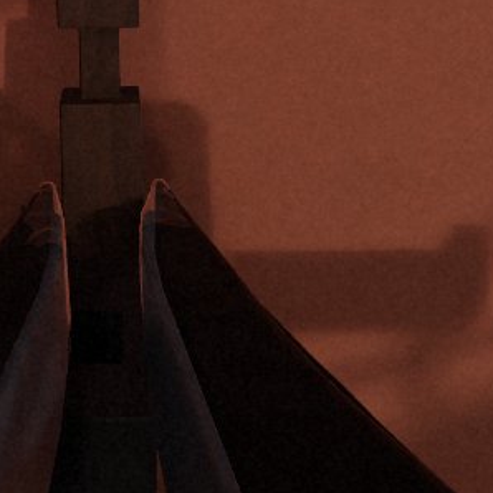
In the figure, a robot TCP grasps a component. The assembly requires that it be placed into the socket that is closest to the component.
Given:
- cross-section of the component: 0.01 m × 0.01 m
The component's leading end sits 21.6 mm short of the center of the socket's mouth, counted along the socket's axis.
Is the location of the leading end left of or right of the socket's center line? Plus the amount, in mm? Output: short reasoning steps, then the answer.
Leading end at (104, 247), socket at (83, 336)
Gap along the axis ≈ 21.6 mm
Pushed straight in, it lands at (107, 382)
Its miss has a component of 22.6 px right
Scale that way ≈ 7.37 px/mm
Offset = 22.6 / 7.37 = 3.1 mm
Final answer: right, 3.1 mm

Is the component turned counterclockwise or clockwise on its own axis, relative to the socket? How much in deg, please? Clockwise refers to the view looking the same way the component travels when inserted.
counterclockwise, 1°

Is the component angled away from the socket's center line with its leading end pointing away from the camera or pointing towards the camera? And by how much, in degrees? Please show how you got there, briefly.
If it were straight, the component would be seen about 54° from end-on
It's seen about 72° from end-on
Its rear end leans 72 - 54 = 18° away from the camera, so its leading end points towards the camera
Final answer: towards, 18°

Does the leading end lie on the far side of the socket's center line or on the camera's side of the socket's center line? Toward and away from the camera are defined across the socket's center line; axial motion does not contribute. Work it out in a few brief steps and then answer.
Leading end at (104, 247), socket at (83, 336)
Gap along the axis ≈ 21.6 mm
Pushed straight in, it lands at (107, 382)
Its miss has a component of 46.5 px towards the camera
Scale that way ≈ 5.01 px/mm
Offset = 46.5 / 5.01 = 9.3 mm
Final answer: camera's side
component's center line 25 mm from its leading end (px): (99, 51)
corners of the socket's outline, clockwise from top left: (46, 311), (122, 311), (122, 363), (42, 363)
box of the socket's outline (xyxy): [42, 311, 122, 363]
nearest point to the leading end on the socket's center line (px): (79, 205)
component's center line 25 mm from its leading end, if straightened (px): (100, 72)
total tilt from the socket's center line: 18°
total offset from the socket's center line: 9.8 mm
